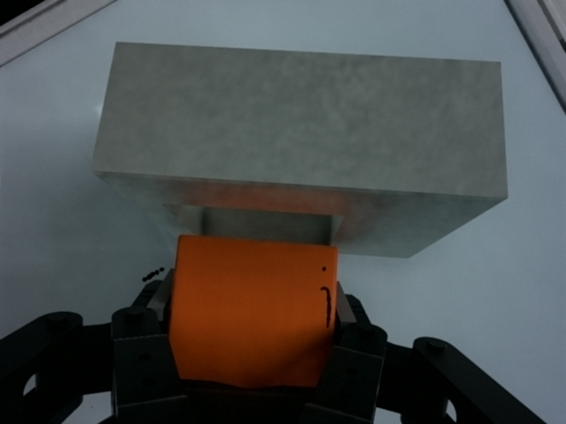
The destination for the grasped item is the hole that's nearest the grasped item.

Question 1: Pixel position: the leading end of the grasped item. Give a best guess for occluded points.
[258, 246]

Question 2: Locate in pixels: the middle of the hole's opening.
[258, 229]

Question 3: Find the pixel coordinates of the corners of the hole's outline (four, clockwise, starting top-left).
[160, 203], [344, 216], [329, 248], [199, 239]

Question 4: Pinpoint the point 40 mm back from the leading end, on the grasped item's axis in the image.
[248, 360]

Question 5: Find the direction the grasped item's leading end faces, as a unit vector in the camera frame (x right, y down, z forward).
[0.07, -0.98, 0.16]

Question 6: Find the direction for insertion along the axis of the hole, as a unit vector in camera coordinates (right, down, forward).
[0.08, -0.96, 0.25]

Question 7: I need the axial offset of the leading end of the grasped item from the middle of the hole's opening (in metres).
0.0028 m

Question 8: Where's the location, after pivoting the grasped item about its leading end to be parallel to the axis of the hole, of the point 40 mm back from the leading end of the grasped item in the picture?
[247, 361]

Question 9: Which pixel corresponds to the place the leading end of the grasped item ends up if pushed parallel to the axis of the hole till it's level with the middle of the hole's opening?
[258, 238]

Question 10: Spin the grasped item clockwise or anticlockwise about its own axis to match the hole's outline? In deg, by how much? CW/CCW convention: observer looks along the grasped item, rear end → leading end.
anticlockwise, 6°

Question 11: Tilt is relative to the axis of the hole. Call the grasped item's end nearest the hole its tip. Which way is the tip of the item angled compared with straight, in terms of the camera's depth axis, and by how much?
Toward the camera, 5°

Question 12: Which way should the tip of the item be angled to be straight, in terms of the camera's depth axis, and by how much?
Away from the camera, 5°

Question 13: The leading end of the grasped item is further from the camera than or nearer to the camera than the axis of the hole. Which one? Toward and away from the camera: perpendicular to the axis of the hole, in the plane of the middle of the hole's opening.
further

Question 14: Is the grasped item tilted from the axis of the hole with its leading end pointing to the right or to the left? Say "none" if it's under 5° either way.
none

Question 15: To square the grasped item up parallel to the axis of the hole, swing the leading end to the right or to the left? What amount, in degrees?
right, 1°

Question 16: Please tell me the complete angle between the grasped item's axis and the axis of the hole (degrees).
5°
